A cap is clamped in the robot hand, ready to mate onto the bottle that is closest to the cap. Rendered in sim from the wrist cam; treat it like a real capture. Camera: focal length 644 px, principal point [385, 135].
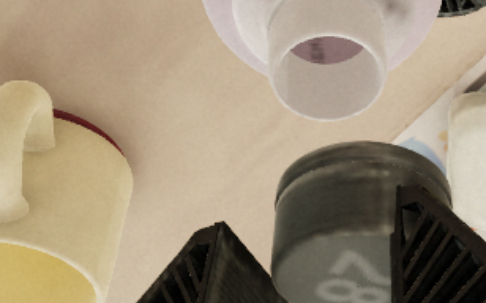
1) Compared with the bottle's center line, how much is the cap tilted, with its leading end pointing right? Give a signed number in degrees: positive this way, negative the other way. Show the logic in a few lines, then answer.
Leading end at [364, 196]
10 mm back along its center line: [363, 245]
If it were straight, that would be at [368, 242]
The difference has a component of 5.1 px left
At about 6.03 px/mm, that's 5.1 / 6.03 = 0.8 mm
Its rear end leans asin(0.8 / 10) = 5° that way, so its leading end points right
=> 5
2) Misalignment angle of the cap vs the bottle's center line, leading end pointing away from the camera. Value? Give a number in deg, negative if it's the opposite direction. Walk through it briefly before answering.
If it were straight, the cap would be seen about 49° from end-on
It's seen about 53° from end-on
Its rear end leans 53 - 49 = 4° away from the camera, so its leading end points towards the camera
=> -4
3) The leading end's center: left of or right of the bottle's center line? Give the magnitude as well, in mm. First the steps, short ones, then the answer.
Leading end at [364, 196], bottle at [328, 79]
Gap along the axis ≈ 31.0 mm
Pushed straight on, it lands at [354, 85]
Its miss has a component of 25.1 px right
Scale that way ≈ 4.77 px/mm
Offset = 25.1 / 4.77 = 5.3 mm
=> 5.3 mm right
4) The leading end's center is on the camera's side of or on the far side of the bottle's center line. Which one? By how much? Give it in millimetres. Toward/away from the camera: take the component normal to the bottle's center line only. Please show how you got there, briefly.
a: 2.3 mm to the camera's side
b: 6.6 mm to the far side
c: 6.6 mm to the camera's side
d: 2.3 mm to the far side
Leading end at [364, 196], bottle at [328, 79]
Gap along the axis ≈ 31.0 mm
Pushed straight on, it lands at [354, 85]
Its miss has a component of 8.5 px away from the camera
Scale that way ≈ 3.72 px/mm
Offset = 8.5 / 3.72 = 2.3 mm
=> d
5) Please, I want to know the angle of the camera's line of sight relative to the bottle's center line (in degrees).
39
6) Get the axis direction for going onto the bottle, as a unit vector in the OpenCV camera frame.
[-0.09, -0.69, 0.72]
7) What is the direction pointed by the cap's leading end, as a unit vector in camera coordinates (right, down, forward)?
[-0.01, -0.74, 0.67]
